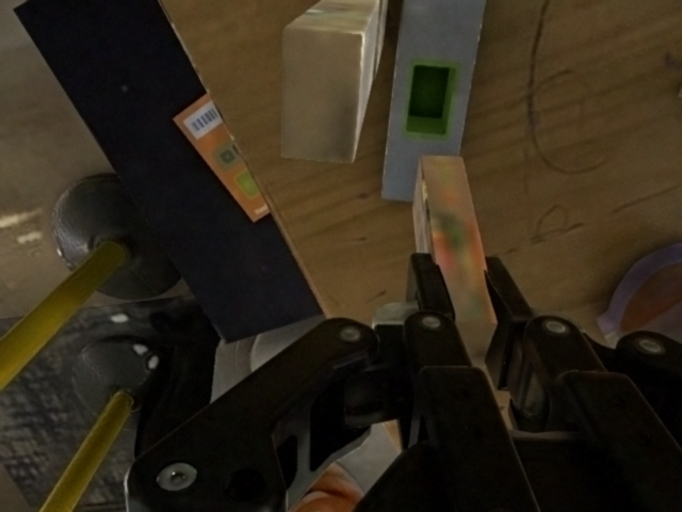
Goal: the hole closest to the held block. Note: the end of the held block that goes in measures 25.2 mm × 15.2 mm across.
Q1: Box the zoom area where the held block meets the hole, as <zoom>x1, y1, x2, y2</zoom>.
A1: <zoom>270, 30, 630, 390</zoom>
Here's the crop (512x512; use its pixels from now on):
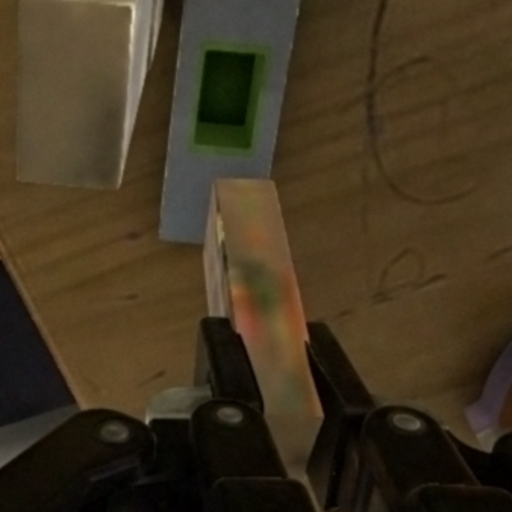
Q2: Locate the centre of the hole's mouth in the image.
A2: [228, 100]
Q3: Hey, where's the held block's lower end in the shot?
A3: [237, 218]
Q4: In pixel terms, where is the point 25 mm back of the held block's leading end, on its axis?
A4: [246, 283]
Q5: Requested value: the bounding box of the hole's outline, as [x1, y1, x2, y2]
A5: [193, 49, 265, 149]
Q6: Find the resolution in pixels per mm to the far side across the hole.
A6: 3.6
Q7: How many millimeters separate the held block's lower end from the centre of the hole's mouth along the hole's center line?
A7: Unclear from nearly end-on: probably 26 to 50 mm. A side view would settle it.
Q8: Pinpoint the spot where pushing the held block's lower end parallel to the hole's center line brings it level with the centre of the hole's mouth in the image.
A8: [230, 178]
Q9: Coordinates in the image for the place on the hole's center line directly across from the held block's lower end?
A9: [234, 131]
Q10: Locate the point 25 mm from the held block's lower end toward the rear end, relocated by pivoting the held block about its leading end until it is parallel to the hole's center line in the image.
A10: [243, 258]
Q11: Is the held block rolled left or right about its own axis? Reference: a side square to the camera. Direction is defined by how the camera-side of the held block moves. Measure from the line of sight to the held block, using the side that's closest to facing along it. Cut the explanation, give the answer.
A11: Right
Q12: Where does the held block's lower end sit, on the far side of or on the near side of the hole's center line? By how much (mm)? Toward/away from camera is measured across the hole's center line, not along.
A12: Far side, 22.3 mm
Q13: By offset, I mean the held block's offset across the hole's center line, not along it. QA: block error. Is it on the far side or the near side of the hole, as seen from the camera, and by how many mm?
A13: Far side, 22.3 mm
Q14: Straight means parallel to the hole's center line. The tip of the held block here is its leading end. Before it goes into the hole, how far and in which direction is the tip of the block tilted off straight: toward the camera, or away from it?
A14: 16° toward the camera
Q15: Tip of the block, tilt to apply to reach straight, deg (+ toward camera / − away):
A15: -16°
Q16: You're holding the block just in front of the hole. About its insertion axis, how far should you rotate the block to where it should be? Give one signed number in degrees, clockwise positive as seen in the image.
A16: +2°
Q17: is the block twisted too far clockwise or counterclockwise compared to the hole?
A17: counterclockwise
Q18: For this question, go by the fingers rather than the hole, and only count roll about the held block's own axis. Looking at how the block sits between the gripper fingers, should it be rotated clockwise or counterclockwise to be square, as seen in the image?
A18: Clockwise
